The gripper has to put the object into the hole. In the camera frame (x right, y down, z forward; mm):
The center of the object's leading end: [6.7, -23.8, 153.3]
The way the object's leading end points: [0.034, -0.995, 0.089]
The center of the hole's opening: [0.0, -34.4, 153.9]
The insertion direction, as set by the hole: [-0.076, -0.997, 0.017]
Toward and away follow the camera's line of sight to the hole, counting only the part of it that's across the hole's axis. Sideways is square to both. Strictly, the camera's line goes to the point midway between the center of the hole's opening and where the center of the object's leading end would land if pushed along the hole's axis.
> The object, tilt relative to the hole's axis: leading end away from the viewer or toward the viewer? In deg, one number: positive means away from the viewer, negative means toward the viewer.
4.4
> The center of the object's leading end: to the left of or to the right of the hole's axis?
right
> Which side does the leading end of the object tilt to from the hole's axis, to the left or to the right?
right
